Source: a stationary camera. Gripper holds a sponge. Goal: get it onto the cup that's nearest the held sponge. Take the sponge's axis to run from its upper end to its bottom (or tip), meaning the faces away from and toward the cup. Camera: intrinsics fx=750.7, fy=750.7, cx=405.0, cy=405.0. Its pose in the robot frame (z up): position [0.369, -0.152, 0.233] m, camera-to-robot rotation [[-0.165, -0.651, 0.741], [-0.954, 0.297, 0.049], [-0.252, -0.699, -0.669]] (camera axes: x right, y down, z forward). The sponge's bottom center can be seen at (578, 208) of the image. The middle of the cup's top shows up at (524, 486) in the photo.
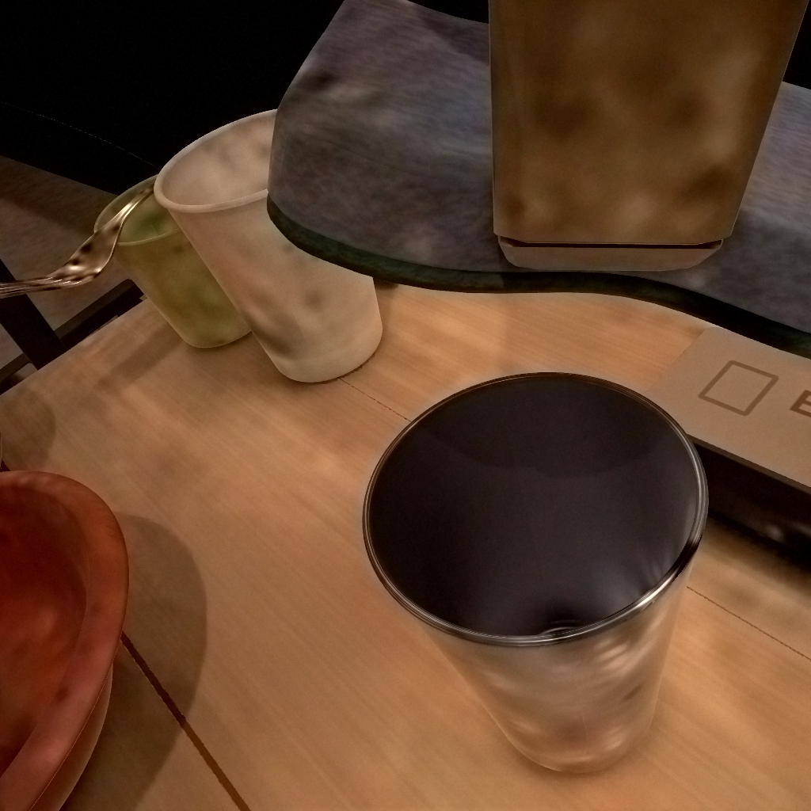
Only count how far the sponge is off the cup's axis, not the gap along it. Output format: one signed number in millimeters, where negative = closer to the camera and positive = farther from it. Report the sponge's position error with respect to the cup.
27.2
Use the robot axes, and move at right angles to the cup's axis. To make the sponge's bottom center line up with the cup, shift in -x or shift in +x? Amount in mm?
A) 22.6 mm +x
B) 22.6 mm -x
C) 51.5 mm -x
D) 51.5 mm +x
B
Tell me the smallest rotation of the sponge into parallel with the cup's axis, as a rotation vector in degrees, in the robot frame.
[-23, 7, 0]
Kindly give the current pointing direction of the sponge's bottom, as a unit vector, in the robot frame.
[0.11, 0.39, -0.92]
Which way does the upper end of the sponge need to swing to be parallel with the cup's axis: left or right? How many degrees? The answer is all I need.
24° left
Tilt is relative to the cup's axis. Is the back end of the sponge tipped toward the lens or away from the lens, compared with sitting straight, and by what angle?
Toward the lens, 2°
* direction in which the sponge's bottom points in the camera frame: [-0.15, 0.68, 0.71]
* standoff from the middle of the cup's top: 49.2 mm
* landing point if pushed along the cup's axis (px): (598, 387)
